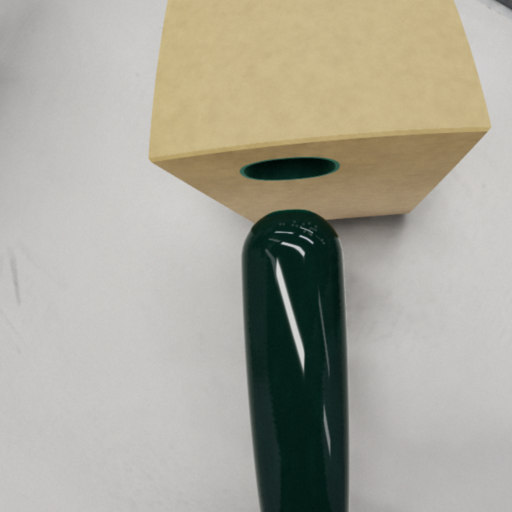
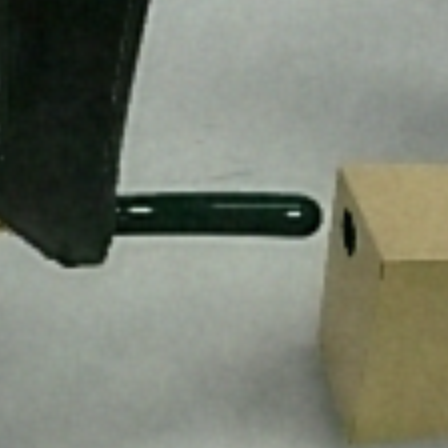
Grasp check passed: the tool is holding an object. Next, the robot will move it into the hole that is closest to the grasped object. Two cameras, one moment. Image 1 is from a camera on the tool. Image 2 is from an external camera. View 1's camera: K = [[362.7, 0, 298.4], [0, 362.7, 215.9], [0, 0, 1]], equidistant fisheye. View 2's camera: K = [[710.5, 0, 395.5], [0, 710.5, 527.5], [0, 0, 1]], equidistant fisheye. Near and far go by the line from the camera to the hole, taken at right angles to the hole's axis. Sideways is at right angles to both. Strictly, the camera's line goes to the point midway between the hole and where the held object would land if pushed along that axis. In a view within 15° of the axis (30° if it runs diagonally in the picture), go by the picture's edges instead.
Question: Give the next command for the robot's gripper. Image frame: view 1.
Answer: Swing the object's tail end 6° away from the viewer, pivoting on its leading end. Move the object 6 mm away from the viewer. Then push it straight in.
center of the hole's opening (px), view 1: (289, 169)
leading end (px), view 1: (290, 211)
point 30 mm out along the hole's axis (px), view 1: (300, 355)
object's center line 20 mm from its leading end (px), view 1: (296, 353)
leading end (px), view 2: (321, 217)
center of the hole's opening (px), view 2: (348, 232)
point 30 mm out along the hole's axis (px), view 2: (238, 238)
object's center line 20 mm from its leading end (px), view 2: (246, 214)
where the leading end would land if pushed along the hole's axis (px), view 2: (351, 216)
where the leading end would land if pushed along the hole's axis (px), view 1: (287, 158)
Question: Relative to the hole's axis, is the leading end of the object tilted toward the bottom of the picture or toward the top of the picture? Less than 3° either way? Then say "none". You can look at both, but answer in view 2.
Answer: down
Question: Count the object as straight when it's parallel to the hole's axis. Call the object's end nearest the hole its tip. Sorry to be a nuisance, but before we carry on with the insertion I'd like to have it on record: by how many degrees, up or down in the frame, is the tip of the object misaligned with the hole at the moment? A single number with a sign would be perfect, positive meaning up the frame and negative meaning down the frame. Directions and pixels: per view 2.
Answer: -5°
